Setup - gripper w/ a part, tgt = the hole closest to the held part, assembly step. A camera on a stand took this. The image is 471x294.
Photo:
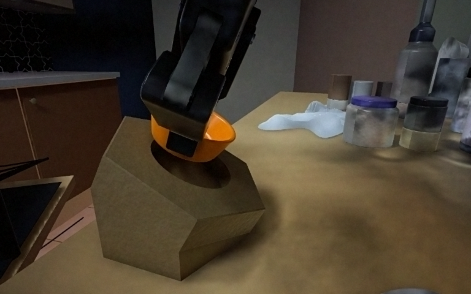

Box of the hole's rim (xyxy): [150, 136, 230, 188]
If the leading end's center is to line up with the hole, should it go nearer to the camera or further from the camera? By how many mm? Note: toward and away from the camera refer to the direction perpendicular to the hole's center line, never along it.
18 mm nearer
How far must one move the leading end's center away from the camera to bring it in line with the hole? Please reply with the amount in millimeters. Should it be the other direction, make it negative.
-18
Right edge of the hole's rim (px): [230, 178]
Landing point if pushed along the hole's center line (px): [183, 145]
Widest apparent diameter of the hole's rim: 87 px
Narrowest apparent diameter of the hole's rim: 39 px
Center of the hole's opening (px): [192, 160]
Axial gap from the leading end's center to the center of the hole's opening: 3 mm
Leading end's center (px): [184, 142]
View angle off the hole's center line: 64°
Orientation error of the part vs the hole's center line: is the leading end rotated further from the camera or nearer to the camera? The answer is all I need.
Further
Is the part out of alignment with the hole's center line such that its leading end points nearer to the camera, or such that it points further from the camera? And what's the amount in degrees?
3° further
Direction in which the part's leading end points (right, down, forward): [-0.44, 0.81, 0.38]
